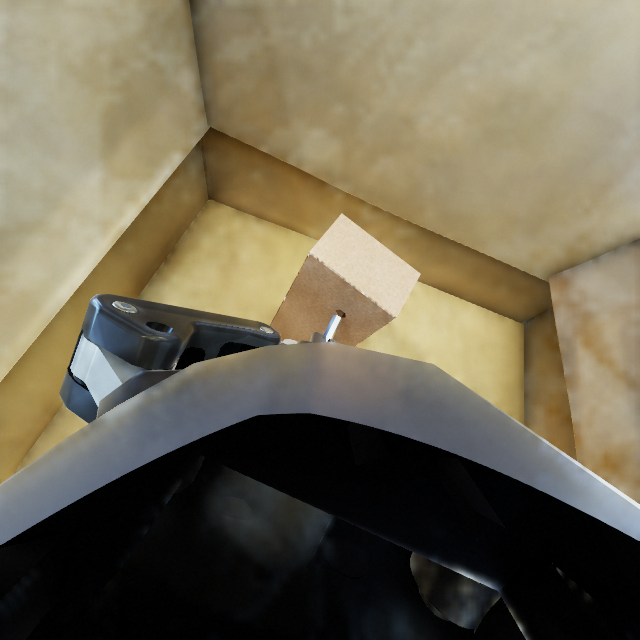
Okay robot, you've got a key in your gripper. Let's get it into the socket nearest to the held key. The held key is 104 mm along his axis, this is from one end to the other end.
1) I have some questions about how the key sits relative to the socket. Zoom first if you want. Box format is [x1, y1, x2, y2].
[260, 280, 360, 380]
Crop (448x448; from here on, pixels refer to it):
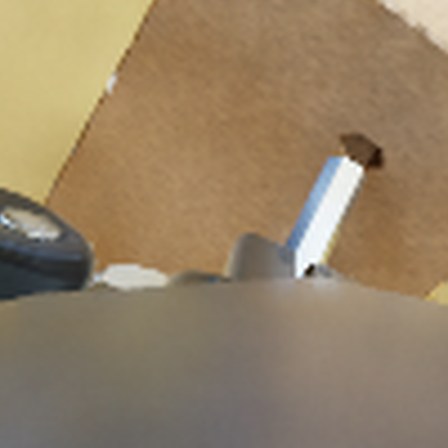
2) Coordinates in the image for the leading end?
(348,166)
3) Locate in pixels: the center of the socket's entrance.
(361,150)
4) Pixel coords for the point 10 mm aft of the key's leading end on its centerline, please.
(314,236)
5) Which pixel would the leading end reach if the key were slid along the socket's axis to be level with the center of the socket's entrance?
(363,143)
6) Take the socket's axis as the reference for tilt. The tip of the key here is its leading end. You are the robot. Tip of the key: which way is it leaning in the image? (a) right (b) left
b
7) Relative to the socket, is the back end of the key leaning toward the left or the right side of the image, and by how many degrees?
Toward the right side, 7 degrees
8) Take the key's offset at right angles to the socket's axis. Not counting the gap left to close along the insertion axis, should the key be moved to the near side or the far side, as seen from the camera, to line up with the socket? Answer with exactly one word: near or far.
far
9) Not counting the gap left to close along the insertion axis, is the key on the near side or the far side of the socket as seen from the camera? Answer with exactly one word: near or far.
near
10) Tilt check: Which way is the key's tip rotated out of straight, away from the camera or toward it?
The tip is rotated 8° toward the camera.
